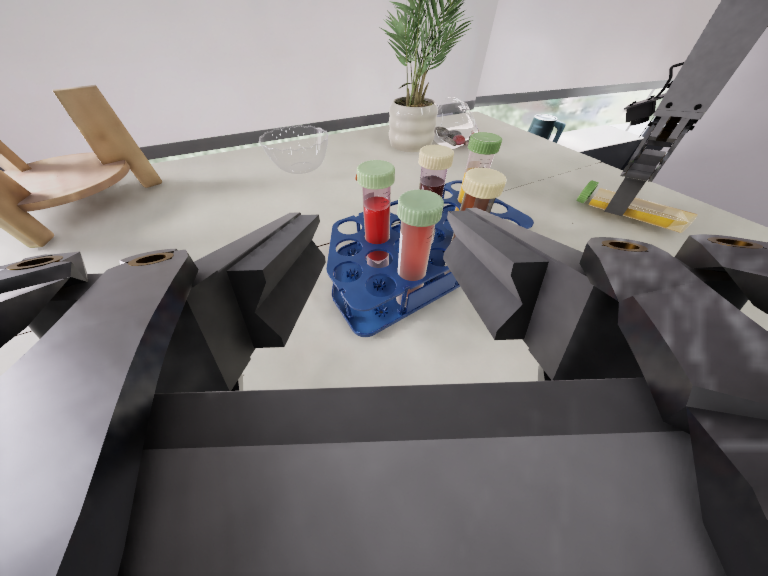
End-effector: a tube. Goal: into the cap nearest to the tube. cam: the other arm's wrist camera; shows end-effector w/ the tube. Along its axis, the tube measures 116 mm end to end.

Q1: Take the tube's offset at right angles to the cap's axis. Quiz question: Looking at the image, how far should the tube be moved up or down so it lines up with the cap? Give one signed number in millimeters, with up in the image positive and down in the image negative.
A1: +2.6 mm
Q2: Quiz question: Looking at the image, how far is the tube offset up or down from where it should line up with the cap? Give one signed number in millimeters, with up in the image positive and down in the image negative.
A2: -2.6 mm
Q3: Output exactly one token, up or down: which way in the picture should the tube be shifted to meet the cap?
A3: up
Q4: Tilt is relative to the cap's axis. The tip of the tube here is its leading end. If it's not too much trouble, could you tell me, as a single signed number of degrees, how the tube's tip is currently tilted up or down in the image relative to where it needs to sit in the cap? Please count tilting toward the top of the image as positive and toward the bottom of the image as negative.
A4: -4°
